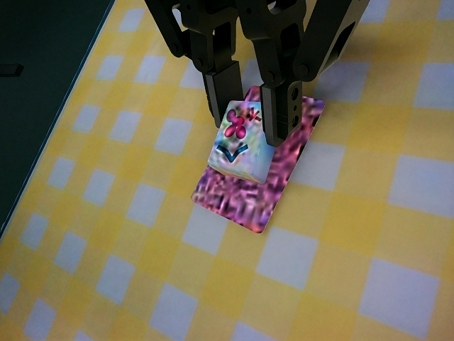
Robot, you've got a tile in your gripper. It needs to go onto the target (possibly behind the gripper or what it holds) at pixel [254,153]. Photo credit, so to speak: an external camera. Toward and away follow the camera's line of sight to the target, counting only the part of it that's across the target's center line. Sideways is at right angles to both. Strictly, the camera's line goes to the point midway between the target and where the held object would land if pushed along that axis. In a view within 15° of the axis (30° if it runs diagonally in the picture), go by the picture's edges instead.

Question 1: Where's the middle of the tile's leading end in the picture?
(253, 147)
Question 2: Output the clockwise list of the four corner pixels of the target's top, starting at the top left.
(249, 83), (327, 101), (260, 238), (189, 199)
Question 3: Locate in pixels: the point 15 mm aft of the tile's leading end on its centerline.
(243, 137)
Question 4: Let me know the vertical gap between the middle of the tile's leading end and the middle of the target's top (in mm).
3 mm
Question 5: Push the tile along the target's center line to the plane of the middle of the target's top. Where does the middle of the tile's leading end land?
(256, 149)
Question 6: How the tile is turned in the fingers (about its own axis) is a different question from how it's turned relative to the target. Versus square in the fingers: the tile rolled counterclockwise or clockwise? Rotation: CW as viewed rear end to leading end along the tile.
counterclockwise
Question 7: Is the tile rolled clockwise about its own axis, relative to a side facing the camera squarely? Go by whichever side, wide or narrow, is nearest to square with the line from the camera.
no
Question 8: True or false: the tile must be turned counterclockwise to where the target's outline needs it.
False
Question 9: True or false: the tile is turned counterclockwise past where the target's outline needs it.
True
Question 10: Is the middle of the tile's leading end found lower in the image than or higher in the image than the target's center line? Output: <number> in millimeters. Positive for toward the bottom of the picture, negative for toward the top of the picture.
-2
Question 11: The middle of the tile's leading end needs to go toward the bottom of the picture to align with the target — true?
yes
